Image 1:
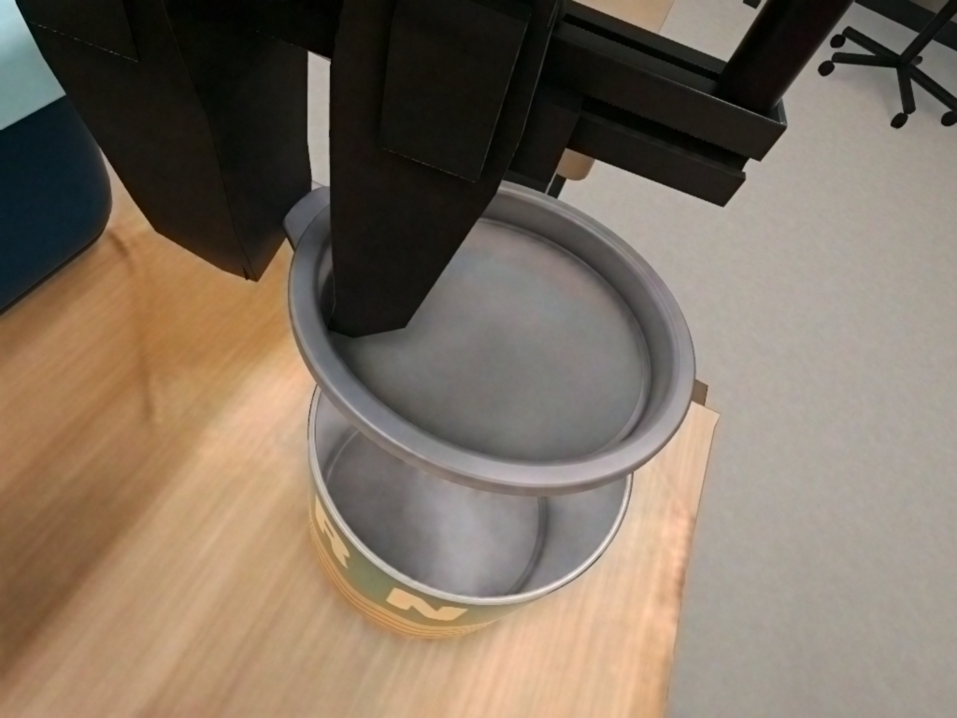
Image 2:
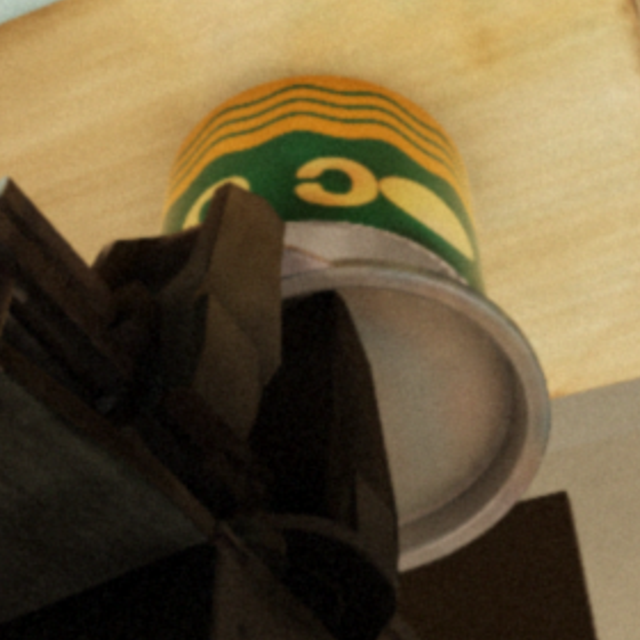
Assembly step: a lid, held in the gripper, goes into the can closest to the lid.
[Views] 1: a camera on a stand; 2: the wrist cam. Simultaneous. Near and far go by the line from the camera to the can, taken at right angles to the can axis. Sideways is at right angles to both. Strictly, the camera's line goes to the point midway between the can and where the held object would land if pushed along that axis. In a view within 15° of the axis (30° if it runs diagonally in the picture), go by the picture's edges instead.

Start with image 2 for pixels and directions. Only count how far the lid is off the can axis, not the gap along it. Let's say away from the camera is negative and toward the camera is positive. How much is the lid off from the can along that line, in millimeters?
+8.2 mm

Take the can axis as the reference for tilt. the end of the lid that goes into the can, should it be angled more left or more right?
right

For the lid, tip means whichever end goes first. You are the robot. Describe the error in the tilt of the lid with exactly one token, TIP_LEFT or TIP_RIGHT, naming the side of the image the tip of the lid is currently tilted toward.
TIP_LEFT

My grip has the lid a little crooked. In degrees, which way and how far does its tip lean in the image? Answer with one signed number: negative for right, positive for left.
5°

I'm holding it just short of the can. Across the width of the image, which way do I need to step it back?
To the left.

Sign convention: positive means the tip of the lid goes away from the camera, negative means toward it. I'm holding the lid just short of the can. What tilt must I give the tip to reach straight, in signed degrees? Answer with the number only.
-4

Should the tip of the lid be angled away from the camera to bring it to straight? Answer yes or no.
no

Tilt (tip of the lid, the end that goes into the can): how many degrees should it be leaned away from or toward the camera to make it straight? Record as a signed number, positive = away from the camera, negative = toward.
-4°
